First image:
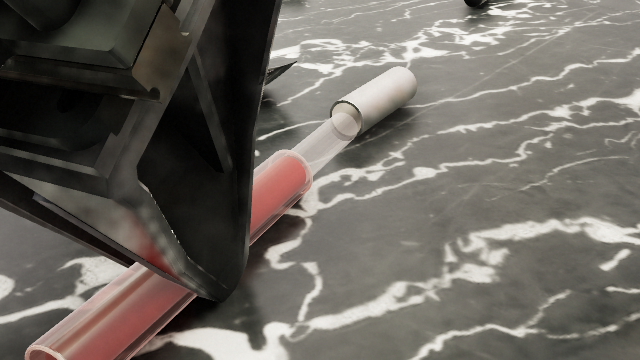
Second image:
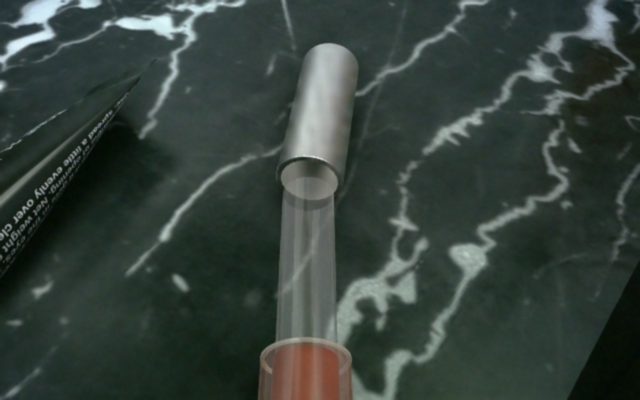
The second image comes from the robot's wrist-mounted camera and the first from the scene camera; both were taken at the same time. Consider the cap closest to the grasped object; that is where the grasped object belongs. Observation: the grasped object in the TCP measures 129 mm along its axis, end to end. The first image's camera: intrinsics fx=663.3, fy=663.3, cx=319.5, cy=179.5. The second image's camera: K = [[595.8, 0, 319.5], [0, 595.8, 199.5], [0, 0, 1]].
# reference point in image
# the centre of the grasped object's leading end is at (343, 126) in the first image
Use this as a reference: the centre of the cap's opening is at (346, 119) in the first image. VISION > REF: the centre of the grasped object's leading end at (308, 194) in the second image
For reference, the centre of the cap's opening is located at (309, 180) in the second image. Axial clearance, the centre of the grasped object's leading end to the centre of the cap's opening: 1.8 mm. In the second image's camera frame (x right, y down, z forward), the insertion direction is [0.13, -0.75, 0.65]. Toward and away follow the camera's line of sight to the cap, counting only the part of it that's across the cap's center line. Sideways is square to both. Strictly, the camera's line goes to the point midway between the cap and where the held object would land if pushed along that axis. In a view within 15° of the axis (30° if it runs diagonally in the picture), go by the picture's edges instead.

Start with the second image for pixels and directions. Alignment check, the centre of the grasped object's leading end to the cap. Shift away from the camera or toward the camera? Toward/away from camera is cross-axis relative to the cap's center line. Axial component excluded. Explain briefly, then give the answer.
The second image: leading end at (308, 194), cap at (309, 180)
The first image: leading end at (343, 126), cap at (346, 119)
Let g be the gap along the axis, d the offset away from the second image's camera, and s the offset to the right in the second image
s ≈ 0.3 mm
In the second image it looks 2.8 mm out along the axis: 0.74 g + 0.67 d = 2.8
In the first image it looks 1.7 mm across the axis (down is positive): 0.72 d + 0.69 s = 1.7
Solving: g = 1.9 mm, d = 2.1 mm
=> Toward
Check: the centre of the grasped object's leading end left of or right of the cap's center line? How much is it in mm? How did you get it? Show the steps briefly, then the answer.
Leading end at (308, 194), cap at (309, 180)
Gap along the axis ≈ 1.8 mm
Pushed straight in, it lands at (309, 187)
Its miss has a component of 1.5 px right
Scale that way ≈ 4.82 px/mm
Offset = 1.5 / 4.82 = 0.3 mm
=> Right, 0.3 mm
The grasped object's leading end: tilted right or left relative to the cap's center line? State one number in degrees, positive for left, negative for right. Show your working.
Leading end at (308, 194)
30 mm back along its center line: (306, 322)
If it were straight, that would be at (284, 321)
The difference has a component of 21.5 px right
At about 5.76 px/mm, that's 21.5 / 5.76 = 3.7 mm
Its back end leans asin(3.7 / 30) = 7° that way, so its leading end points left
=> 7
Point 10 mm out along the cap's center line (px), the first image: (330, 129)
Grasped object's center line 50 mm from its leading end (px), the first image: (267, 192)
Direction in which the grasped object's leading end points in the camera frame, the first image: [0.46, -0.43, 0.77]
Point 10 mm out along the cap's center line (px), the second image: (302, 218)
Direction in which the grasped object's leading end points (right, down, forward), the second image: [0.00, -0.75, 0.66]
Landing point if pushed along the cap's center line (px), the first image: (346, 125)
